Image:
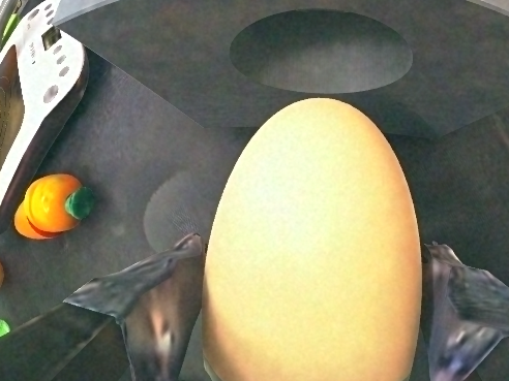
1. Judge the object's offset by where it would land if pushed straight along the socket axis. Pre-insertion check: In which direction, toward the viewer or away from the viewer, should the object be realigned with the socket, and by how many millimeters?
Away from the viewer, 11.0 mm

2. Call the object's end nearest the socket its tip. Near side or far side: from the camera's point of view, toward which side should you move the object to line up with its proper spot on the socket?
Far side

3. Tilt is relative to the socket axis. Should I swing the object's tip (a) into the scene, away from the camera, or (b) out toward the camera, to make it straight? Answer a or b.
a

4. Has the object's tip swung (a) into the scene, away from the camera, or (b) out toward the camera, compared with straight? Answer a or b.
b

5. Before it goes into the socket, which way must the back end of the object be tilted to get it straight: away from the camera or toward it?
The back end must be tilted 2° toward the camera.

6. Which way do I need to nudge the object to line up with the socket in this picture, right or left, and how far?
Left, 0.7 mm

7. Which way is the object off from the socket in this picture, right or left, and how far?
Right, 0.7 mm
